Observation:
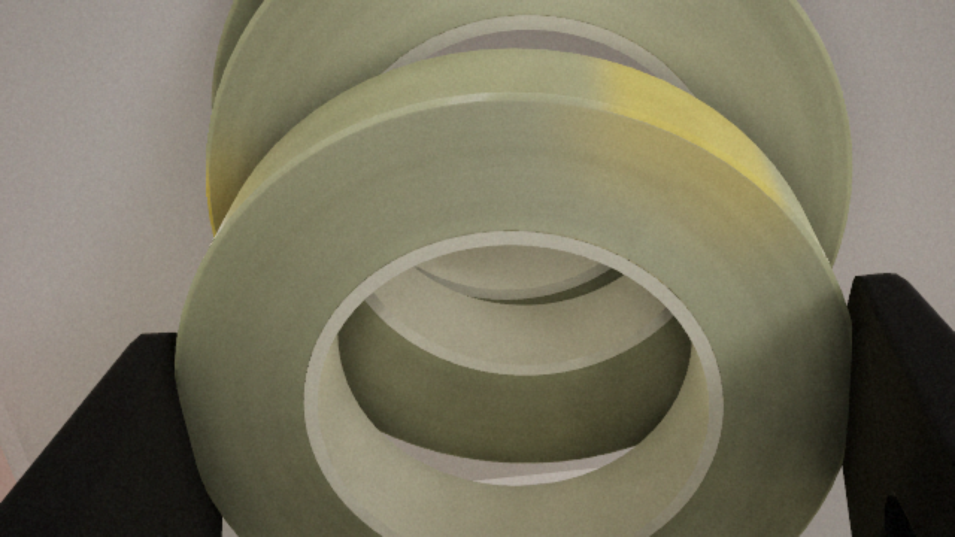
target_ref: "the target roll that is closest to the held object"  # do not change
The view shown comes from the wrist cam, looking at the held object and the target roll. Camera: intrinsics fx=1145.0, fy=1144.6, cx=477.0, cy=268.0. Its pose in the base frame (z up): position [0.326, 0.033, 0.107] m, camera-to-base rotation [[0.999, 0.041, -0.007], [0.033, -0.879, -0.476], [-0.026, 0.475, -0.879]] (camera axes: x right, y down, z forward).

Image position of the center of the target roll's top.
[526, 210]
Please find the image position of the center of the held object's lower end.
[513, 346]
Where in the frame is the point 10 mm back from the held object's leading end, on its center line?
[512, 416]
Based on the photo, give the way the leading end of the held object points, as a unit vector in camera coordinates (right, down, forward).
[0.04, -0.47, 0.88]
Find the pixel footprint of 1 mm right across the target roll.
12.4
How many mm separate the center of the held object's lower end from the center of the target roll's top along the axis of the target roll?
1.7 mm
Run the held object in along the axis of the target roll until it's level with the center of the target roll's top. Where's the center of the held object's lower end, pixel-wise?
[513, 335]
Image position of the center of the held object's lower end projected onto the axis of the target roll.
[526, 219]
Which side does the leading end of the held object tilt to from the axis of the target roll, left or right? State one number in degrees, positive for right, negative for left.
0.8
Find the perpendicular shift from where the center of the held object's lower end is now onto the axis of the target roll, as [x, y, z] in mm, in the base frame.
[0.4, 11.9, 0.0]
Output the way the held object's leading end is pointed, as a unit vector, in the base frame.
[0.01, 0.00, -1.00]
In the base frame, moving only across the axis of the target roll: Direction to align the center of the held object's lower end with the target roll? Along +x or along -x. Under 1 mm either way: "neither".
neither
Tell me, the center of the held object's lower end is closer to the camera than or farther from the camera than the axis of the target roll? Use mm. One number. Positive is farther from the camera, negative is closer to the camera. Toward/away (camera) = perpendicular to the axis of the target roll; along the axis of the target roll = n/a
11.8
